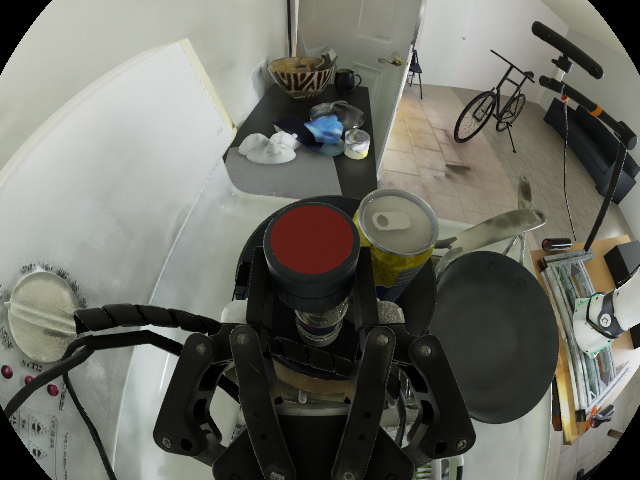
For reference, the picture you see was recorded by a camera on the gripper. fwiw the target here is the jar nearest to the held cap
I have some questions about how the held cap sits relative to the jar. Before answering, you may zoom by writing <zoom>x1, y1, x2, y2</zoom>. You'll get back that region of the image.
<zoom>240, 220, 400, 380</zoom>
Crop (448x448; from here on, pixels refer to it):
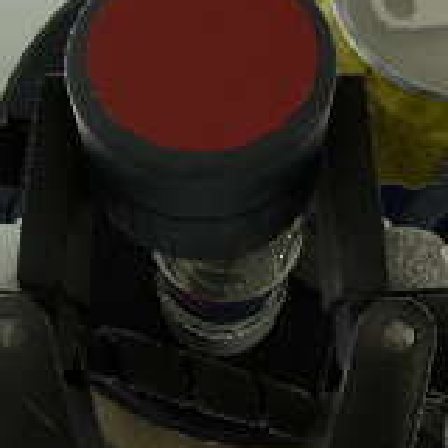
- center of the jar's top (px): (227, 207)
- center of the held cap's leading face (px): (203, 149)
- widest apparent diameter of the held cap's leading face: 234 px
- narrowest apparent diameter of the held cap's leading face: 209 px
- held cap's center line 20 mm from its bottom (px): (202, 94)
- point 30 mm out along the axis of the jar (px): (230, 154)
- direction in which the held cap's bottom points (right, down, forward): [-0.01, 0.56, 0.83]
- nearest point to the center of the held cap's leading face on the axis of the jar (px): (232, 127)
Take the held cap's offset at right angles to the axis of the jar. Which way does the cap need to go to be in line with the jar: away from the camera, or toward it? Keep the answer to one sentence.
It needs to go away from the camera.
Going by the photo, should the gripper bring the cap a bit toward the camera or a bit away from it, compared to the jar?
A bit away from the camera, 4.9 mm.
